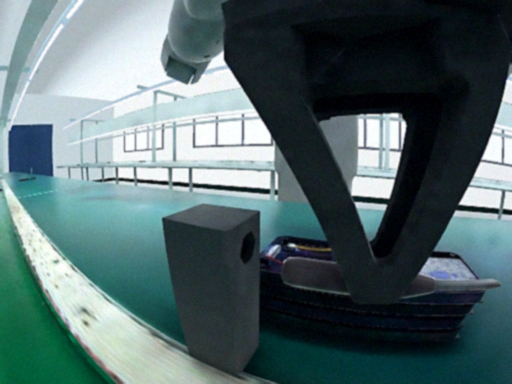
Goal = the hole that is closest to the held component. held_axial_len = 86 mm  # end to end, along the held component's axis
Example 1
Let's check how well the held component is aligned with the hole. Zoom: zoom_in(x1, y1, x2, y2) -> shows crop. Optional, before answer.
zoom_in(210, 180, 360, 330)
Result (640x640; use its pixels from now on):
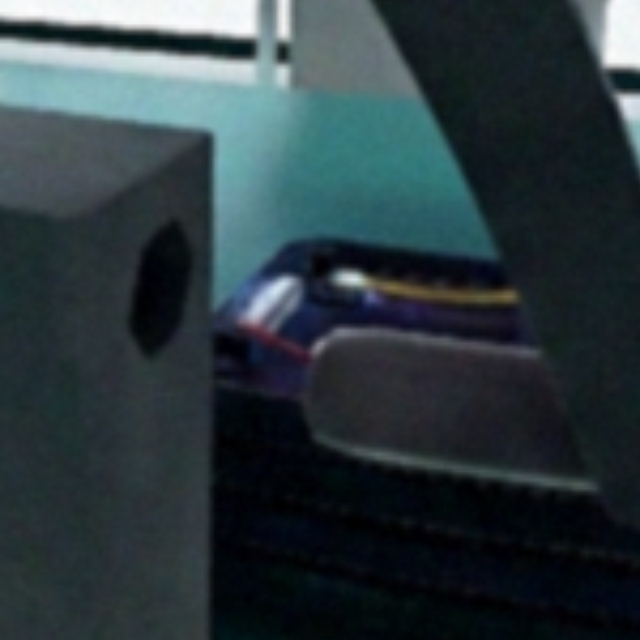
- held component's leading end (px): [314, 382]
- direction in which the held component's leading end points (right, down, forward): [-0.92, -0.08, 0.39]
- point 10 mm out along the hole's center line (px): [280, 312]

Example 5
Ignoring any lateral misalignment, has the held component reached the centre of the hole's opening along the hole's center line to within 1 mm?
no
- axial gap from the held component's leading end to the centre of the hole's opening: 12 mm
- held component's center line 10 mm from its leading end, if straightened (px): [435, 404]
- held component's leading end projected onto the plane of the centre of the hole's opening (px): [173, 353]

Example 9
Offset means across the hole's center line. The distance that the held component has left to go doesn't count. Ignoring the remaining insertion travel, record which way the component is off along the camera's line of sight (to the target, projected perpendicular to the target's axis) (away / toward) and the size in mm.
Away, 5 mm

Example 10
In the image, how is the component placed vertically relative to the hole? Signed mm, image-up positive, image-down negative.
-5 mm

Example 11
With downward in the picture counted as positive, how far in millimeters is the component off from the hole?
+5 mm

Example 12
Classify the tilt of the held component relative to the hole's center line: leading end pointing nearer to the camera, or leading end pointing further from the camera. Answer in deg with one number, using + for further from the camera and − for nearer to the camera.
-1
